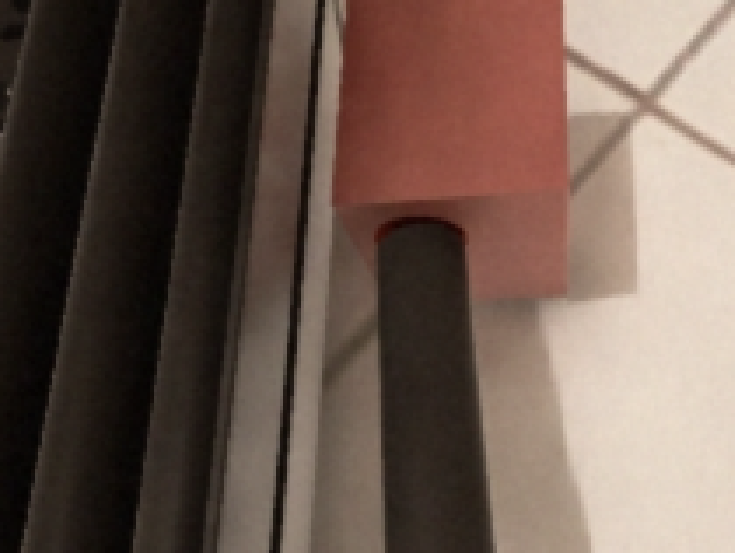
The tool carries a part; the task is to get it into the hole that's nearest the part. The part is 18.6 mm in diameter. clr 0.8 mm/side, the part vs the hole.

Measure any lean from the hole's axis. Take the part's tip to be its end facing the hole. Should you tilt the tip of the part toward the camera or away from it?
toward

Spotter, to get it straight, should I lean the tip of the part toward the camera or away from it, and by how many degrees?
Toward the camera, 11.9°

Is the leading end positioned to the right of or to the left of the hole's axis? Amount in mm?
0 mm

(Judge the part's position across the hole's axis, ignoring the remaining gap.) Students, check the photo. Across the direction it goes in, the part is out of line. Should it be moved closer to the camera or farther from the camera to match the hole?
Farther

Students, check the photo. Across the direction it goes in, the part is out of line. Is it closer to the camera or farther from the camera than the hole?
Closer
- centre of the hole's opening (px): [421, 239]
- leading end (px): [421, 252]
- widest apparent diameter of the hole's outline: 94 px
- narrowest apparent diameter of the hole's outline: 44 px
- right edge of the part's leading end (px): [466, 250]
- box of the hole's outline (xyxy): [374, 215, 468, 259]
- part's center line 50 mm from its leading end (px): [436, 480]
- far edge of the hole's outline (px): [420, 259]
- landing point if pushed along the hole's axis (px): [421, 229]
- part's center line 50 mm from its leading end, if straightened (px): [412, 494]
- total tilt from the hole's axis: 12.8°
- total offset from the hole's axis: 5 mm
